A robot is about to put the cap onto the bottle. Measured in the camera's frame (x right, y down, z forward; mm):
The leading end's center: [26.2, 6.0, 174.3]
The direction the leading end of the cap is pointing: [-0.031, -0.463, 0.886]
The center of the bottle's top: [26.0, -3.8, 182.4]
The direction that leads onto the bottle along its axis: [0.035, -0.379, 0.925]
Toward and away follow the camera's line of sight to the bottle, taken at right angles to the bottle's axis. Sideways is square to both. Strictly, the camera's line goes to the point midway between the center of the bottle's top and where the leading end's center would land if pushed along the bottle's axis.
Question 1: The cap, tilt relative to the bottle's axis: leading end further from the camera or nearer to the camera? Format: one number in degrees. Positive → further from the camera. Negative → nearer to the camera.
-6

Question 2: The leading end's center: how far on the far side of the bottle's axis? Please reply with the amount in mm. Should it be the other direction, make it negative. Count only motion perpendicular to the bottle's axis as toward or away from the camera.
5.9

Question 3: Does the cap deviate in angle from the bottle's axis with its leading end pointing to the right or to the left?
Left
